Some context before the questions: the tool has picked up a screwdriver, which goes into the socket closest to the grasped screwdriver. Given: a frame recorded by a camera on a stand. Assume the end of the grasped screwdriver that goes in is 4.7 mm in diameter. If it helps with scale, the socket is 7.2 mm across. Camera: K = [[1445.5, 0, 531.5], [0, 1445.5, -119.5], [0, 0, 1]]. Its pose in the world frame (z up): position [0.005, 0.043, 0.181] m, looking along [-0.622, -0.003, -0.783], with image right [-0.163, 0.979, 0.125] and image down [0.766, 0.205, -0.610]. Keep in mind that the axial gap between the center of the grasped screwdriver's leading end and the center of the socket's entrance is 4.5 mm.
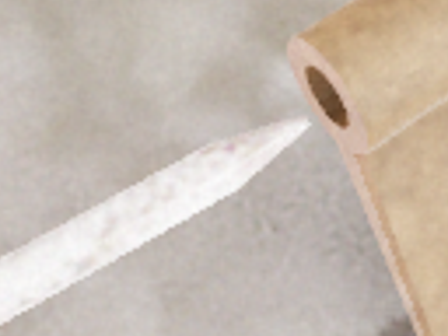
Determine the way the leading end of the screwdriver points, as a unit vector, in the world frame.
[-0.73, 0.69, -0.03]

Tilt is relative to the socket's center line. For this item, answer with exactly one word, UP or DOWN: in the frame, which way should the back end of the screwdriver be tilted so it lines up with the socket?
DOWN

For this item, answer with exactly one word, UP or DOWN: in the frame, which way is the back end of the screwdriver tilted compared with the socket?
UP

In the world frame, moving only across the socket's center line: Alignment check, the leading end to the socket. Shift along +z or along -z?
-z

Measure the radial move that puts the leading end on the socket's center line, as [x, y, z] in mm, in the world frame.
[-1.9, -2.2, -4.4]

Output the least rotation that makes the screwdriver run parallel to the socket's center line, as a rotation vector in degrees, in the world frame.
[1, 1, 3]

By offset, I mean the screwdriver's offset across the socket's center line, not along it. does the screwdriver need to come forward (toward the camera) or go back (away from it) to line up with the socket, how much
back, 5.2 mm

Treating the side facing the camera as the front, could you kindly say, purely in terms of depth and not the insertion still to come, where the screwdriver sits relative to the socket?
In front of it

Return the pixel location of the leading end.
(306, 120)

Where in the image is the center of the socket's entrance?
(326, 96)

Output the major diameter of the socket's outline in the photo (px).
73 px

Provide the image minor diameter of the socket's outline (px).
22 px

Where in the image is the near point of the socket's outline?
(336, 90)

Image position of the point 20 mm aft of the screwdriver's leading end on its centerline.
(109, 229)

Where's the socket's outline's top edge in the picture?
(306, 65)

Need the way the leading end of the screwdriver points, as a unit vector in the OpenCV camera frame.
[0.79, -0.39, 0.48]

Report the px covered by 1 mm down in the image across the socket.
10.2

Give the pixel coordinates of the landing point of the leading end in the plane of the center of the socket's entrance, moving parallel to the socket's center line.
(345, 95)

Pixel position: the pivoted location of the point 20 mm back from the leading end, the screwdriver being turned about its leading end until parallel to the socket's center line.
(117, 242)

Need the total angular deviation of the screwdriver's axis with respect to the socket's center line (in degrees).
4 deg
